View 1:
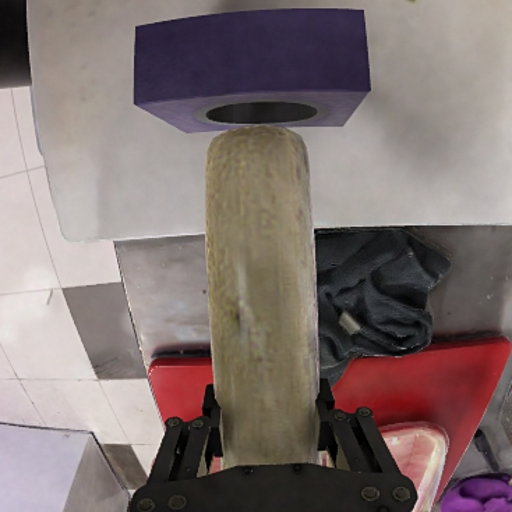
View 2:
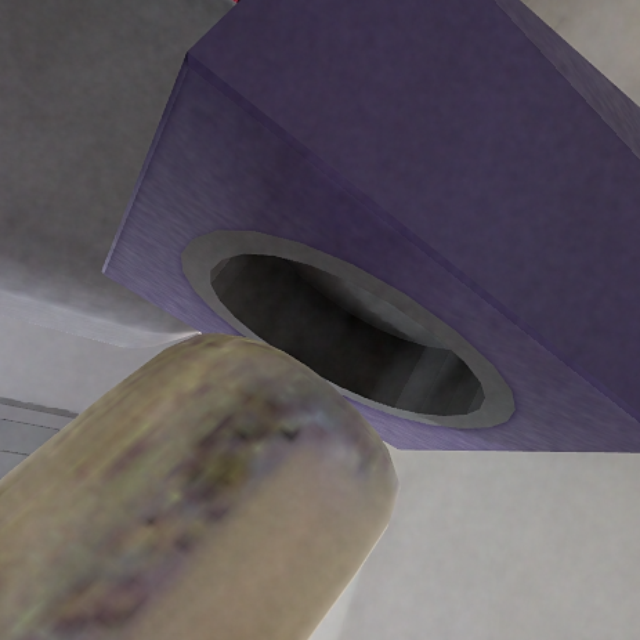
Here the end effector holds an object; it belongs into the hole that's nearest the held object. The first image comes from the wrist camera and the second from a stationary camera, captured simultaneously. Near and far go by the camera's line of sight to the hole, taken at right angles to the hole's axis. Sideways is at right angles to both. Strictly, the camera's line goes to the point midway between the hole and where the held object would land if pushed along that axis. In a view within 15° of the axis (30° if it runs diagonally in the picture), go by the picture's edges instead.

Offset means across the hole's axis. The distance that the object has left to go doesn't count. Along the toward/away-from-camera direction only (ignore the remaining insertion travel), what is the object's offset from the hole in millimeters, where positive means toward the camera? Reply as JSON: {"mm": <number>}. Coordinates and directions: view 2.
{"mm": -2.6}

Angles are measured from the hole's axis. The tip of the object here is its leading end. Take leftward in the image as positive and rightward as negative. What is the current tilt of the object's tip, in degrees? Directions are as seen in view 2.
-12°

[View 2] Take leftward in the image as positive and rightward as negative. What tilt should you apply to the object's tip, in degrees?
12°

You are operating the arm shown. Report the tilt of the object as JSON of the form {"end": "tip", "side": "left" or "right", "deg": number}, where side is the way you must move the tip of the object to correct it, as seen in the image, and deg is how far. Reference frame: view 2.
{"end": "tip", "side": "left", "deg": 12}

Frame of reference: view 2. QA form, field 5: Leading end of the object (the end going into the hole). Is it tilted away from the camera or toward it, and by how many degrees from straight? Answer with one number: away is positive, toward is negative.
5°

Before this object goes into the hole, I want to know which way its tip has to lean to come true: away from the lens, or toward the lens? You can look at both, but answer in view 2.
Toward the lens

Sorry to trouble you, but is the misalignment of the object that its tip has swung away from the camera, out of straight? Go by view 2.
Yes
